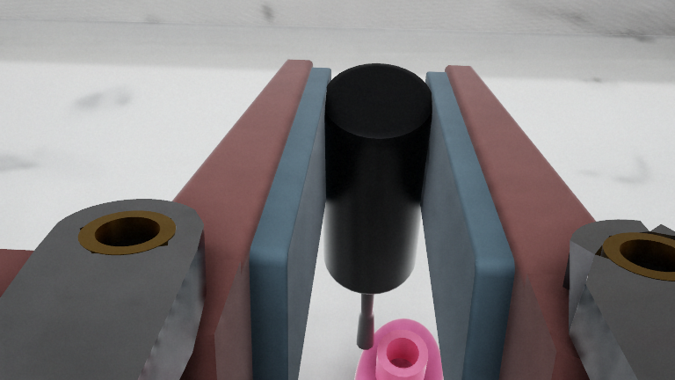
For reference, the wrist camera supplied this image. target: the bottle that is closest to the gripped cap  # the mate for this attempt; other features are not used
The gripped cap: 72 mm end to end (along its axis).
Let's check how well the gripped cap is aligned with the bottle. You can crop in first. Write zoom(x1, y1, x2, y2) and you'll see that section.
zoom(270, 180, 470, 380)
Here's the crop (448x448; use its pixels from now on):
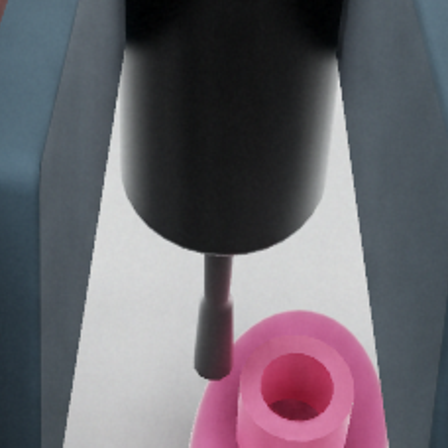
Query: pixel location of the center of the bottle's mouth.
[296, 386]
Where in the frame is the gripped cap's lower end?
[213, 362]
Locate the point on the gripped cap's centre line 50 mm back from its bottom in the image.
[230, 39]
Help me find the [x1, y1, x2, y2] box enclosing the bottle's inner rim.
[260, 353, 333, 421]
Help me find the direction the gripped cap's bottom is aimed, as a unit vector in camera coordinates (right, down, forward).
[0.01, 0.64, 0.77]
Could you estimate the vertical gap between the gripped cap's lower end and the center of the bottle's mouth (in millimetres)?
0.8 mm
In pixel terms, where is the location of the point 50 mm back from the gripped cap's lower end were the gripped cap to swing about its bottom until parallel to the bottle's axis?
[225, 50]
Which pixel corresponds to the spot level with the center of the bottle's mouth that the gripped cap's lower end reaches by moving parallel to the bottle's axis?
[213, 366]
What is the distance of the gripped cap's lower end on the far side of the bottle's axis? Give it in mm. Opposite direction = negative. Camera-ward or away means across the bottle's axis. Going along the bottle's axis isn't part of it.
1.2
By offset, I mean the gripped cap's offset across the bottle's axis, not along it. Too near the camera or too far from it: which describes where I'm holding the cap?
Too far from it.
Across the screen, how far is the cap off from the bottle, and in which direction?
8.3 mm to the left
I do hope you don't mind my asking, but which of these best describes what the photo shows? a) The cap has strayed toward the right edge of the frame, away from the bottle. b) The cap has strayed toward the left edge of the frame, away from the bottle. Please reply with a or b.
b
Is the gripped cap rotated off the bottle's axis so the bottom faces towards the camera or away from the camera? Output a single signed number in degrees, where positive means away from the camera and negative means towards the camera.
-1
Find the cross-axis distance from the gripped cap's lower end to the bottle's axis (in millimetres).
8.4 mm
